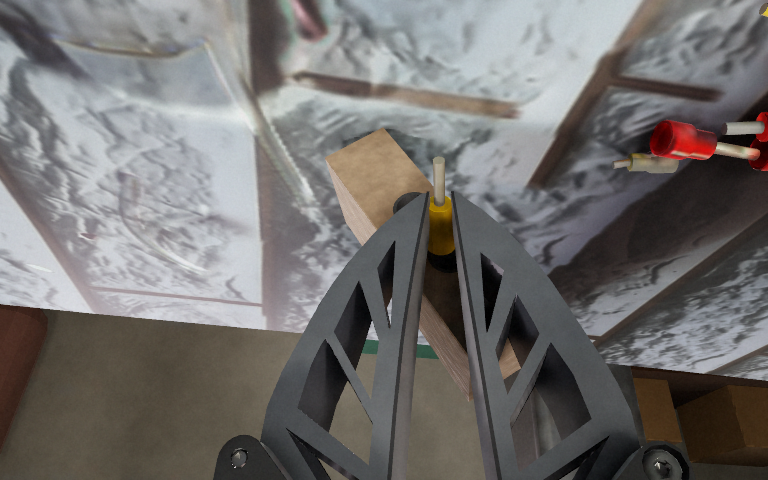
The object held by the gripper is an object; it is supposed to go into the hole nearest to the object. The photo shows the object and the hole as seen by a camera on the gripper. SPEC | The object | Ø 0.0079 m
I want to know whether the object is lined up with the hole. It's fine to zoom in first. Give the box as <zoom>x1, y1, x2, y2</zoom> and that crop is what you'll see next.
<zoom>390, 150, 540, 300</zoom>
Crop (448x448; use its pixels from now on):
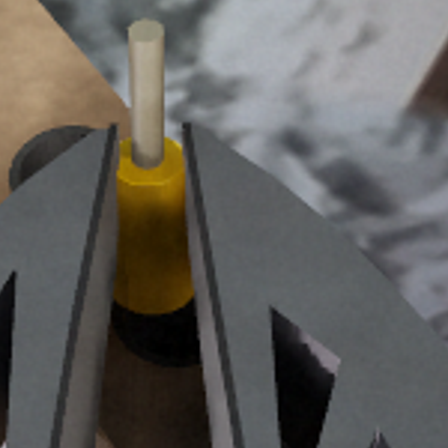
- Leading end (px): (153, 280)
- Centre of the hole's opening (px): (177, 309)
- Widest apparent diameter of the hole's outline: 110 px
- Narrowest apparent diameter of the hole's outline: 94 px
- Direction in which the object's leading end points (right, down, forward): [0.11, 0.66, 0.74]
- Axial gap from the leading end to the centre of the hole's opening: 2.3 mm
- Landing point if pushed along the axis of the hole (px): (154, 294)
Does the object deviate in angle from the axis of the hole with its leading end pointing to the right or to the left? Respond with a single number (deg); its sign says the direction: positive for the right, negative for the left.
-0.5
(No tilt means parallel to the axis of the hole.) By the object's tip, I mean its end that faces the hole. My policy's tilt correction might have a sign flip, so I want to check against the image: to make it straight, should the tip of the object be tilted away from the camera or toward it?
The tip should be tilted away from the camera.
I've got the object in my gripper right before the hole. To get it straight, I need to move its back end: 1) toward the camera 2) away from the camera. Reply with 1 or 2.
1
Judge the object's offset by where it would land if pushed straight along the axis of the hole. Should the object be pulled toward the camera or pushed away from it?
pulled
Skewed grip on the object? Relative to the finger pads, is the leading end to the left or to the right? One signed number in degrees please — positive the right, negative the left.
0.1
